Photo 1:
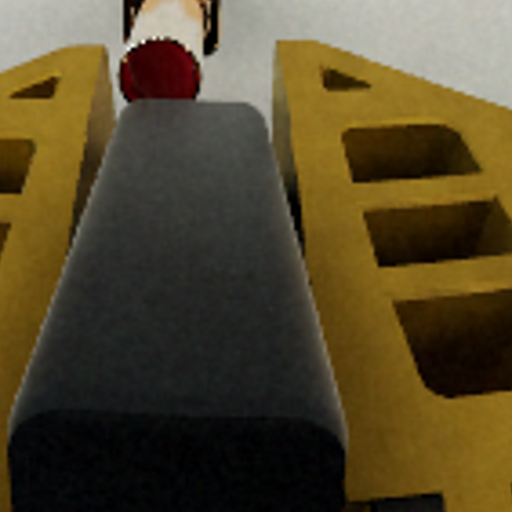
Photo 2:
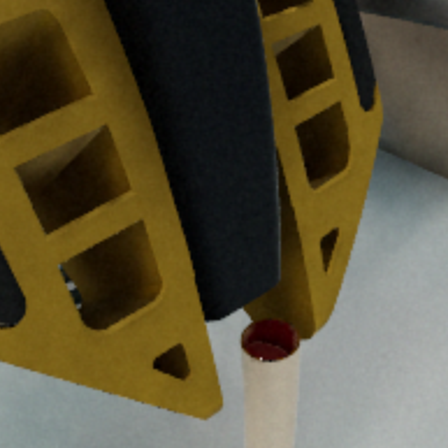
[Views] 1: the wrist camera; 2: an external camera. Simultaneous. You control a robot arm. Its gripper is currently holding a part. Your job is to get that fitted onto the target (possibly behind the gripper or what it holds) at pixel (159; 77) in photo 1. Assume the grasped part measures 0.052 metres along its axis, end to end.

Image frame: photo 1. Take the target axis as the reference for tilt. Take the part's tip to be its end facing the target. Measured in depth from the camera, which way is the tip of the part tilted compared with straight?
Away from the camera

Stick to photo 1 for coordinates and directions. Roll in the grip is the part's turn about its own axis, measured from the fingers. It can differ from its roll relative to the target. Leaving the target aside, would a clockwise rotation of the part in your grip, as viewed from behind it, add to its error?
Yes

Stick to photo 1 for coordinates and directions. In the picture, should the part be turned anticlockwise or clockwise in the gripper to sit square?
anticlockwise

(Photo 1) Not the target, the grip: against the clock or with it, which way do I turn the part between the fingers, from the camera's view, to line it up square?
against

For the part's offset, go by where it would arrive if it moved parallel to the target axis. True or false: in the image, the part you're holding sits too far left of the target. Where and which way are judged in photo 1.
False

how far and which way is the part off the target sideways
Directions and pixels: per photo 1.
4.1 mm right

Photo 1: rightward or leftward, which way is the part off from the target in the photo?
rightward

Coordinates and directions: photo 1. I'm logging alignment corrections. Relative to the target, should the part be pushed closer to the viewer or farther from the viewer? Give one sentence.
It should be pushed closer to the viewer.
